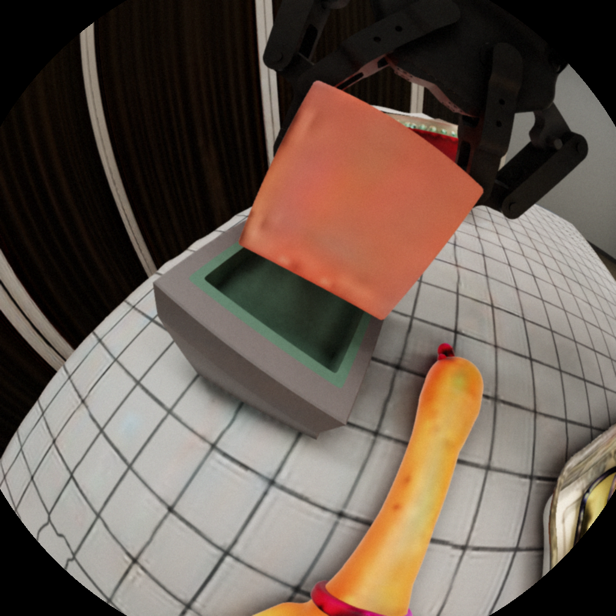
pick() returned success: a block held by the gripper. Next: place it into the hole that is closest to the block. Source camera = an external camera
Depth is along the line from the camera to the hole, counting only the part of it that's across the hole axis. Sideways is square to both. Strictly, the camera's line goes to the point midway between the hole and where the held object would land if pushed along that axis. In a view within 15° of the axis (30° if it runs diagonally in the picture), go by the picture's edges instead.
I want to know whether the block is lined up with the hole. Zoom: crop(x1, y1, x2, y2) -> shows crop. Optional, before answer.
crop(100, 110, 460, 470)
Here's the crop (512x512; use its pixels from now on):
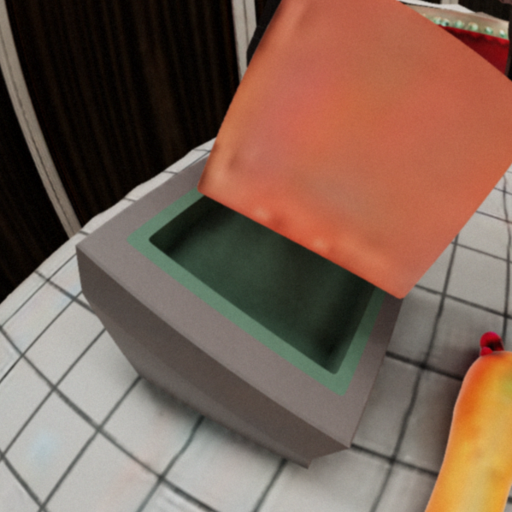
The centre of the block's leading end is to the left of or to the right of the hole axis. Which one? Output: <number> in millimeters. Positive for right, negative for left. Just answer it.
0
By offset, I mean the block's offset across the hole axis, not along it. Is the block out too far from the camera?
Yes
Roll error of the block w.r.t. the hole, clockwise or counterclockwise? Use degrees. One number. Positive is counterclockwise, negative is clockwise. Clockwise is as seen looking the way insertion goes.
11
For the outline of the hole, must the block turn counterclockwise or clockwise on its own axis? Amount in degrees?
11 deg clockwise
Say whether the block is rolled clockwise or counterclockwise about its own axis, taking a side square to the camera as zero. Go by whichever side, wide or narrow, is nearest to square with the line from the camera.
Counterclockwise
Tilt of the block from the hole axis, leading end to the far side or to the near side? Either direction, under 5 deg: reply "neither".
Near side
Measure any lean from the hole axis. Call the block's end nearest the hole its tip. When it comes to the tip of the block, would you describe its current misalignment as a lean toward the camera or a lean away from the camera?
Toward
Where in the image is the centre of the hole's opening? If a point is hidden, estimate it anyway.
(290, 243)
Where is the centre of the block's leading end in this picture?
(315, 204)
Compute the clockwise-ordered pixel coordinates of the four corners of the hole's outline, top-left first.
(146, 239), (260, 156), (390, 249), (335, 377)
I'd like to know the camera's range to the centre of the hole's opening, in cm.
12.4 cm
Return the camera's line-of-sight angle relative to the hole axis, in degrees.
47
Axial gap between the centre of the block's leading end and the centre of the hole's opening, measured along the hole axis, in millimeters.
10 mm
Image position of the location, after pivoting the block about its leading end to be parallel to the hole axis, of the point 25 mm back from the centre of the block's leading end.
(349, 152)
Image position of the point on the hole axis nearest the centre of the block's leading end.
(302, 225)
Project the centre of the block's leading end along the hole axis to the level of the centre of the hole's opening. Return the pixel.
(304, 222)
